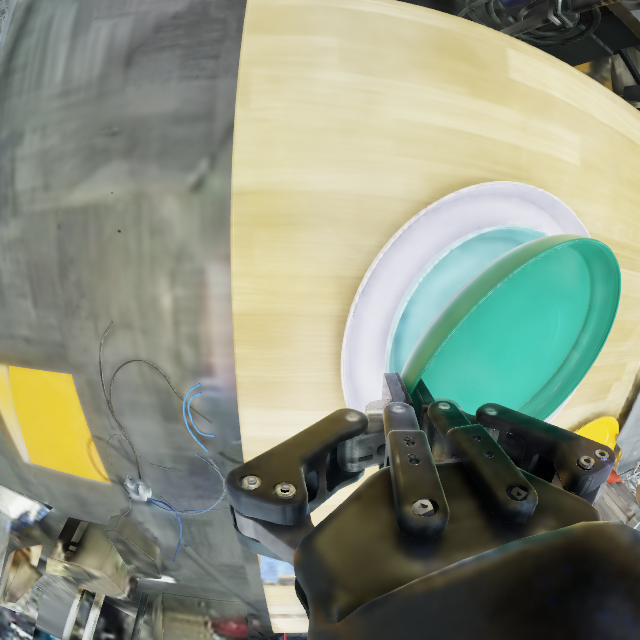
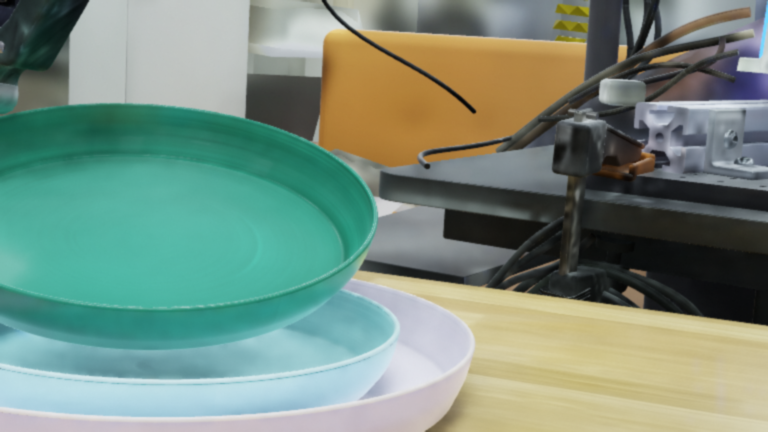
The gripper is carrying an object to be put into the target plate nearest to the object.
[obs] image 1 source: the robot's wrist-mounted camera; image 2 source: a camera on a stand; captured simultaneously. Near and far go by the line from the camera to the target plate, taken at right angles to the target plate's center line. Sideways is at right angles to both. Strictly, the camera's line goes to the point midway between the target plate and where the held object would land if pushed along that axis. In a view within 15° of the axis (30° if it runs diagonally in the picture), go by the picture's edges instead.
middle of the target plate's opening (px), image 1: (503, 351)
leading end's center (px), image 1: (507, 356)
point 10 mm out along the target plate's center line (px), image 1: (510, 357)
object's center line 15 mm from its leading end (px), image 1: (521, 371)
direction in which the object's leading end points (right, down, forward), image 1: [-0.24, -0.56, 0.79]
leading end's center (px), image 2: (144, 242)
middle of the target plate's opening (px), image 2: (166, 313)
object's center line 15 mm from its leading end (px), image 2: (145, 208)
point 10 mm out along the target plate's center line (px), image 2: (167, 288)
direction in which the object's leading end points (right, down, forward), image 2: [-0.12, 0.89, 0.43]
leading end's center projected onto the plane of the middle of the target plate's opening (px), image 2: (142, 303)
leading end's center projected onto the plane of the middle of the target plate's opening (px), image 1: (488, 340)
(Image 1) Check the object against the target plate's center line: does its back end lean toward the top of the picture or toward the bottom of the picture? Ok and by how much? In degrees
7.0° down
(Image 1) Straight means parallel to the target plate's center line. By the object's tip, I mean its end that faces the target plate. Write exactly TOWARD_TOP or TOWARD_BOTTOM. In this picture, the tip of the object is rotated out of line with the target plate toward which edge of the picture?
TOWARD_TOP
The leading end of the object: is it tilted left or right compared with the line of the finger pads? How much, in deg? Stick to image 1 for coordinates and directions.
16.6° left
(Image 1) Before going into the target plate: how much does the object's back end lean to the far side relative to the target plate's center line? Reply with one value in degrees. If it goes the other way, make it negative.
15.9
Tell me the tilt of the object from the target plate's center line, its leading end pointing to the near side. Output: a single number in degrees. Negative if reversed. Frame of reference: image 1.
15.9
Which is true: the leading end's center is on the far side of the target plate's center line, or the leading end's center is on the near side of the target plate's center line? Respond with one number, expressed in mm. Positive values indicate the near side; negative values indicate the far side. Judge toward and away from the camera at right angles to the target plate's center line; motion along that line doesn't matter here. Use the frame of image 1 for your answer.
18.9
